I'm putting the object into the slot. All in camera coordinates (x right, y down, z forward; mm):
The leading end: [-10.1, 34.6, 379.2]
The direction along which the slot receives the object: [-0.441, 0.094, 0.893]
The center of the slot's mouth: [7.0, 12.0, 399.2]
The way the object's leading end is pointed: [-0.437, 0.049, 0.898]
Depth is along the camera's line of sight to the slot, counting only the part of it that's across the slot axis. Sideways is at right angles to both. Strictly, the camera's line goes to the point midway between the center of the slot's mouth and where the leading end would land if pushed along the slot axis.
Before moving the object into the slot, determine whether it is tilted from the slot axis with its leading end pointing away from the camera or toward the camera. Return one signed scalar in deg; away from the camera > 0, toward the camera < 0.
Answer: 0
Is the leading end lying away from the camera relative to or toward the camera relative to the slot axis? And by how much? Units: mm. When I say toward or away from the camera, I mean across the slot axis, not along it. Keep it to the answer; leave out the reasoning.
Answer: 25.4 mm toward
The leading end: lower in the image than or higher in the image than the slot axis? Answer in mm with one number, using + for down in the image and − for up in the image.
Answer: +22.0
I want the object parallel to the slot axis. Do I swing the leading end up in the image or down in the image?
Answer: down
